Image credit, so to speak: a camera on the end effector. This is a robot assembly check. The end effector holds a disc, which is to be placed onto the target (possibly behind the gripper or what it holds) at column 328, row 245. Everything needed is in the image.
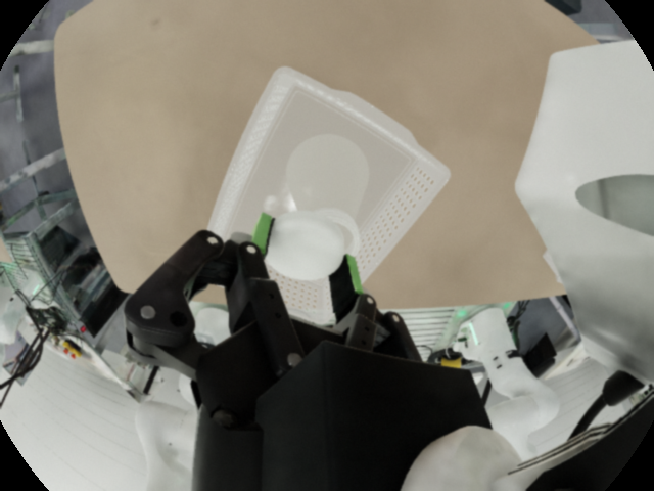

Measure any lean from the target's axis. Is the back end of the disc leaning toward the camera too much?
No
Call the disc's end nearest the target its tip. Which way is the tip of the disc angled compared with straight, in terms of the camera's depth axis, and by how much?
Toward the camera, 10°
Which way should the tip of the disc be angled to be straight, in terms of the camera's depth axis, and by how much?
Away from the camera, 10°
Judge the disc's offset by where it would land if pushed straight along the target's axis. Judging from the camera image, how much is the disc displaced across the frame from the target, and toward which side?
16.4 mm toward the left
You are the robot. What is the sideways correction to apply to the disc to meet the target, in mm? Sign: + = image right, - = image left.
+16.4 mm
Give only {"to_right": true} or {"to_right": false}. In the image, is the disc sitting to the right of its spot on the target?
{"to_right": false}
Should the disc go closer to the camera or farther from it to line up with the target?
Farther
